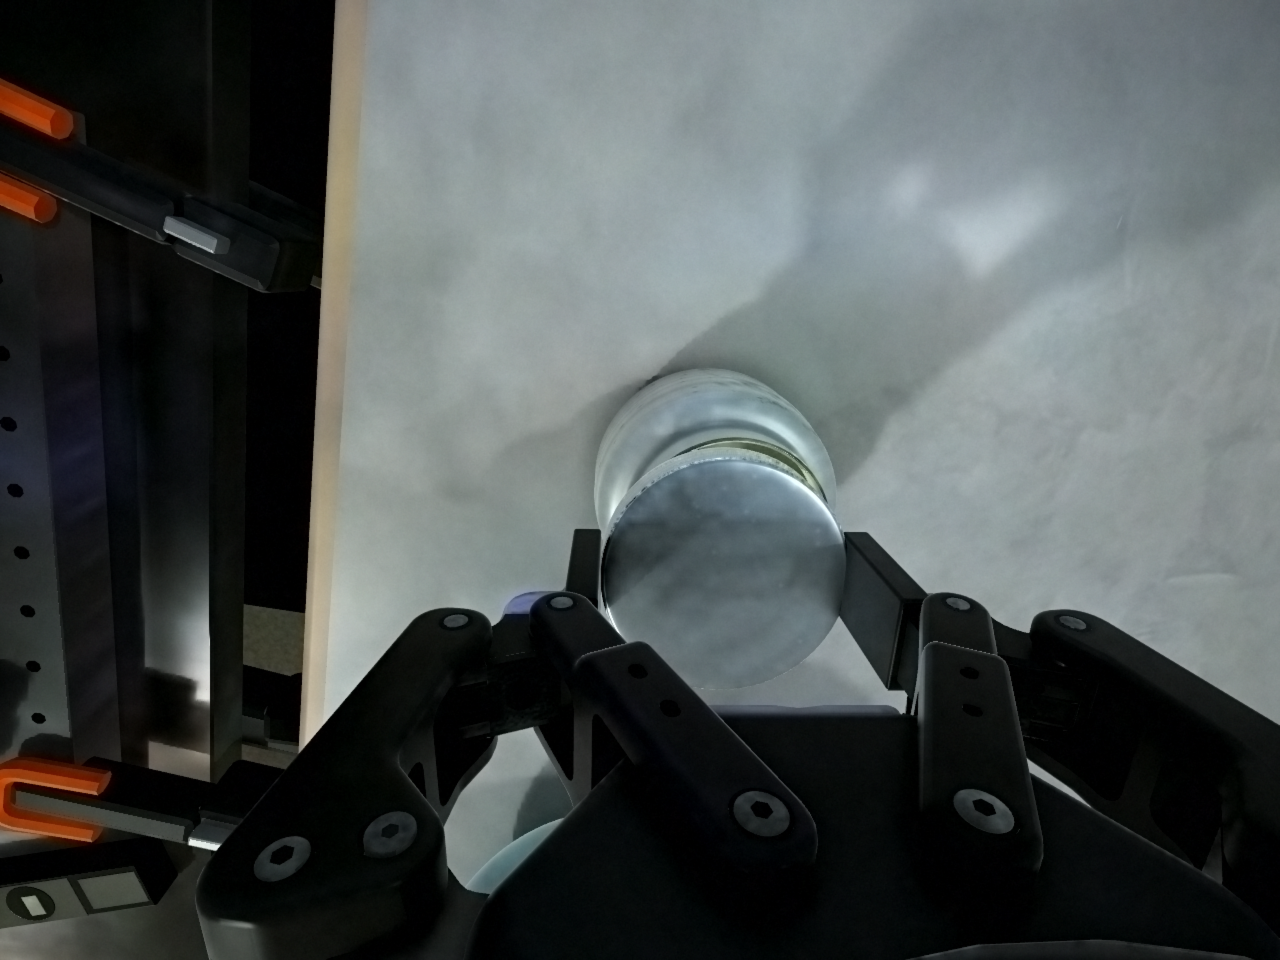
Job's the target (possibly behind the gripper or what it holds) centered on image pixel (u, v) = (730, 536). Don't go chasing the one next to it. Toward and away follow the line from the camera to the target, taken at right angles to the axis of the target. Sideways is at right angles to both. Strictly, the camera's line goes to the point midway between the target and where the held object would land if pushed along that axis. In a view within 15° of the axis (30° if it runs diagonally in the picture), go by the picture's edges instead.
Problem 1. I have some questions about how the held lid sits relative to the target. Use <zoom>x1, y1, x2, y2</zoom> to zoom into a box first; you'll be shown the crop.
<zoom>480, 340, 900, 760</zoom>
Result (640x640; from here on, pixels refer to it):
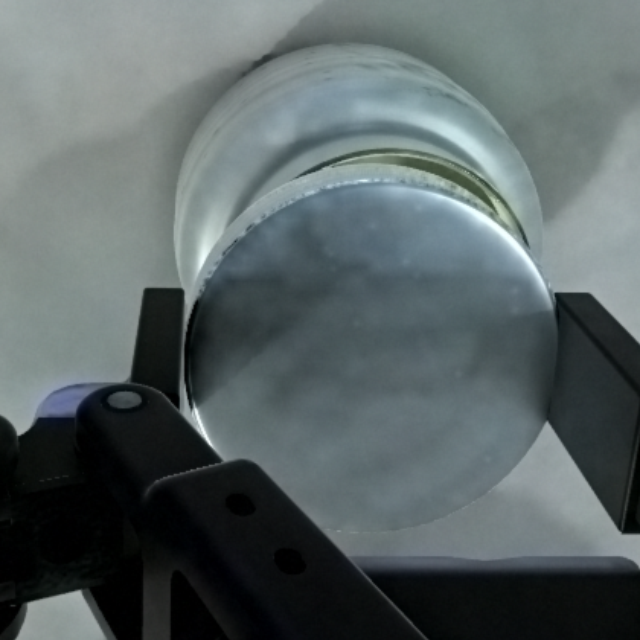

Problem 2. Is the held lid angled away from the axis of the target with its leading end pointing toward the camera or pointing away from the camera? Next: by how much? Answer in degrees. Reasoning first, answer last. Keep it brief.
If it were straight, the held lid would be seen about 27° from end-on
It's seen about 23° from end-on
Its rear end leans 27 - 23 = 4° toward the camera, so its leading end points away from the camera
=> Away, 4°

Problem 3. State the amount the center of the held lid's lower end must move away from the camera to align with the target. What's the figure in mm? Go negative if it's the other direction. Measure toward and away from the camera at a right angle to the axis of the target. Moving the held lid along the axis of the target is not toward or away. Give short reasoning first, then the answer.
Leading end at (363, 338), target at (381, 300)
Gap along the axis ≈ 11.6 mm
Pushed straight on, it lands at (354, 311)
Its miss has a component of 0.9 px away from the camera
Scale that way ≈ 4.81 px/mm
Offset = 0.9 / 4.81 = 0.2 mm
=> -0.2

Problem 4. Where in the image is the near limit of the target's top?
(325, 160)

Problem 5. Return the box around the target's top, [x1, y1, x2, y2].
[226, 148, 533, 436]

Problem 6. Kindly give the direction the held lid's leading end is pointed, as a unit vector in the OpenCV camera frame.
[-0.02, -0.25, 0.97]

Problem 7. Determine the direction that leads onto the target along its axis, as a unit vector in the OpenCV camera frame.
[-0.04, -0.31, 0.95]

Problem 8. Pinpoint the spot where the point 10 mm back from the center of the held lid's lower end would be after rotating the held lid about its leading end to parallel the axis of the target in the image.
(373, 363)
